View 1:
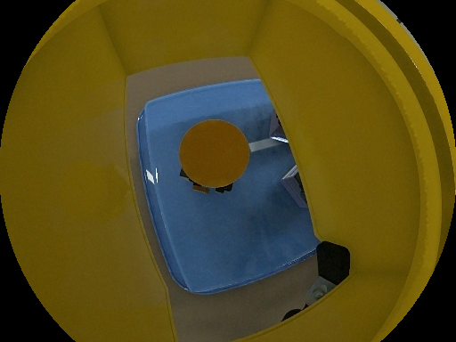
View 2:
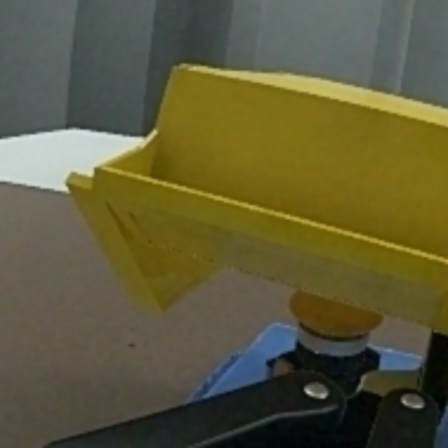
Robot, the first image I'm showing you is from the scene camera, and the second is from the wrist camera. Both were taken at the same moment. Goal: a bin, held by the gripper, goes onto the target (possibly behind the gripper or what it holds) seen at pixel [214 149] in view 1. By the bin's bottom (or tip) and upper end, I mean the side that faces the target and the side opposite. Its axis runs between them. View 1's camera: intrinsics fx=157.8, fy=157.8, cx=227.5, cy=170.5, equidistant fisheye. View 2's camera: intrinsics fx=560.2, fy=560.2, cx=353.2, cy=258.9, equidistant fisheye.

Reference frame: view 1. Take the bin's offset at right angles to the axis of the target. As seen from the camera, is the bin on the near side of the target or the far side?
far

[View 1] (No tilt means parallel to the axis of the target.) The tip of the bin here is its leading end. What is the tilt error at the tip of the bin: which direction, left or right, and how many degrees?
Left, 4°

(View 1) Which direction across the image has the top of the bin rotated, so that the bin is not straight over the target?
Right

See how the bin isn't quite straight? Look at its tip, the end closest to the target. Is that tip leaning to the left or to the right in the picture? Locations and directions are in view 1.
Left

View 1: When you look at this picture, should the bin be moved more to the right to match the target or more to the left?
right

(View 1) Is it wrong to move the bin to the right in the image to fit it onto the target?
No

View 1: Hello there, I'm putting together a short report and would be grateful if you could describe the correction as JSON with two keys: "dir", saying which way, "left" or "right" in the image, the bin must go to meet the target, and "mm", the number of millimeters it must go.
{"dir": "right", "mm": 2.7}
